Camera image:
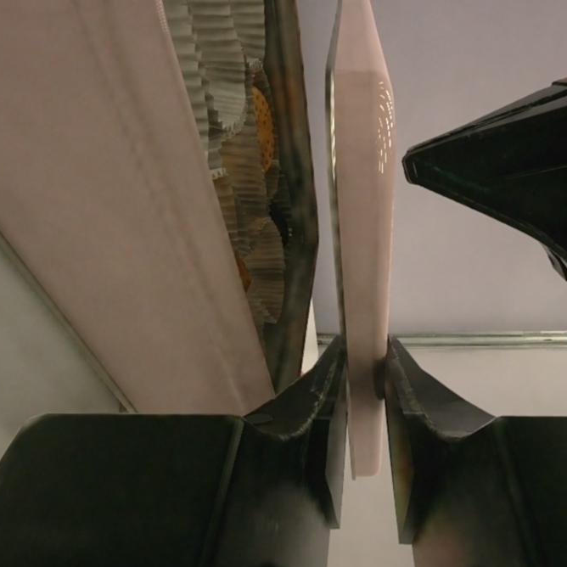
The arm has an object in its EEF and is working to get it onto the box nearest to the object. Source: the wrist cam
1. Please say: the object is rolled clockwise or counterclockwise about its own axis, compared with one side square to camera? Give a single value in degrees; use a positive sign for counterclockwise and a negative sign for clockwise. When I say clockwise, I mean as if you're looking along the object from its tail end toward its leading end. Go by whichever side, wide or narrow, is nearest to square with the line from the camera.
+34
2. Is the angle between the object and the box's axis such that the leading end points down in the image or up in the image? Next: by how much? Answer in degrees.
1° down
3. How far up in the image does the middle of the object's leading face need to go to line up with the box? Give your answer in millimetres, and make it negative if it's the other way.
+26.8
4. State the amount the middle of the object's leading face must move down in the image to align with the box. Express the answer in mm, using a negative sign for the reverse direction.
-26.8
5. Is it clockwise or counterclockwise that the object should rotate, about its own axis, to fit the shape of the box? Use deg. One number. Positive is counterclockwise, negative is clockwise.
-1
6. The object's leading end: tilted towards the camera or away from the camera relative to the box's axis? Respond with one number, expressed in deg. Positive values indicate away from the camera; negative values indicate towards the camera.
-1
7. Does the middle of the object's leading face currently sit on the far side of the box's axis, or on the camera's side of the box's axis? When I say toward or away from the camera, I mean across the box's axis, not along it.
Far side
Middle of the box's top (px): (289, 181)
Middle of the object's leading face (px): (346, 237)
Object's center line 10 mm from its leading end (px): (366, 236)
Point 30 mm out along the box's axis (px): (353, 180)
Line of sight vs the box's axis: 80°
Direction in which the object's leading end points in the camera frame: [-1.00, 0.02, 0.01]
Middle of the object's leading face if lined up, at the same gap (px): (345, 180)
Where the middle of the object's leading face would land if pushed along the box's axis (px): (295, 237)
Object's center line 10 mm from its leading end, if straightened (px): (366, 236)
